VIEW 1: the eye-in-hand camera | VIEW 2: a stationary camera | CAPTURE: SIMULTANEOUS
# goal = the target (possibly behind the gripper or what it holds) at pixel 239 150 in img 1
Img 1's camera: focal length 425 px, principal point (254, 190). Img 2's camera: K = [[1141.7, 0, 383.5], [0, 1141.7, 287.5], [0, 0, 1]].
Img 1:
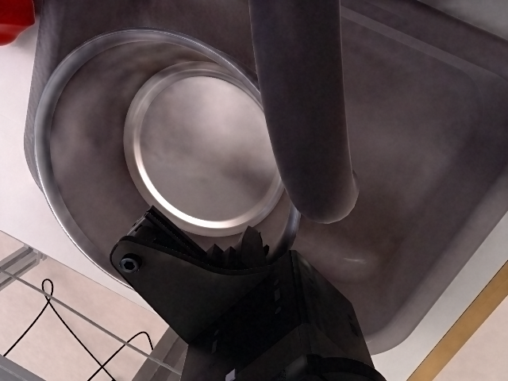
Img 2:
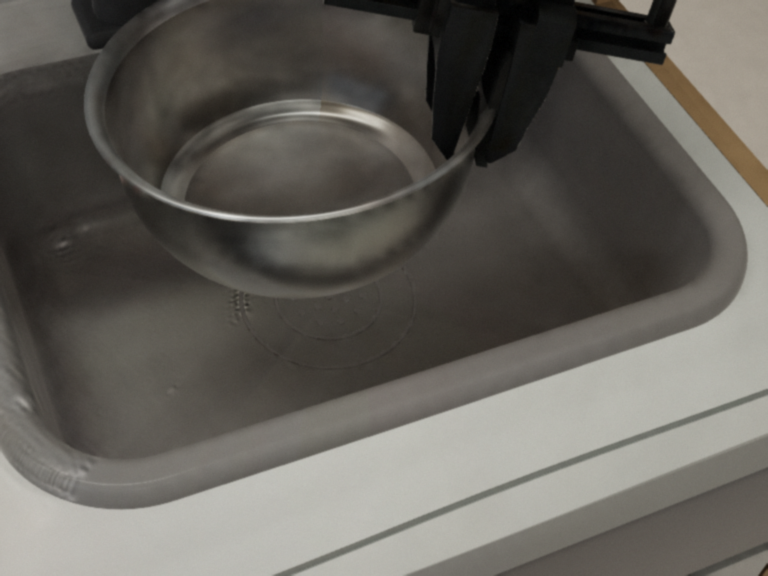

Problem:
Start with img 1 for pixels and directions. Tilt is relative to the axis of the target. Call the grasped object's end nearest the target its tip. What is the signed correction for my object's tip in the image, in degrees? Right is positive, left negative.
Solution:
-2°
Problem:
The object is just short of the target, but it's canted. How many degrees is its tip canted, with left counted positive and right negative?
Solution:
-2°
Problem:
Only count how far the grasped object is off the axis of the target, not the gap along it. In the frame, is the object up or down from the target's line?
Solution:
It's down from the line in the frame.
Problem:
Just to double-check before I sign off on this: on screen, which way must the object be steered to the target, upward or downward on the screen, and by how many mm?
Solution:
Upward, 1.5 mm
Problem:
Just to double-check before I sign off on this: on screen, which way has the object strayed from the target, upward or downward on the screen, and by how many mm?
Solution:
Downward, 1.5 mm
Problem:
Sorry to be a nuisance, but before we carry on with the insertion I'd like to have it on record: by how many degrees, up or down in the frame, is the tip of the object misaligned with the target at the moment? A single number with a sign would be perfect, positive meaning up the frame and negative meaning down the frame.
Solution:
-3°
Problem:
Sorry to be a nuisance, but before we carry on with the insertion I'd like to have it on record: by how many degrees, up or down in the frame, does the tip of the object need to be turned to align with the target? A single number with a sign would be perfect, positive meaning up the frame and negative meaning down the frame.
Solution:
+3°
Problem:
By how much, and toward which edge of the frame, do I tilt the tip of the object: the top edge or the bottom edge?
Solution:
3° toward the top edge
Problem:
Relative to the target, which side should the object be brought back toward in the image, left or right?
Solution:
Right
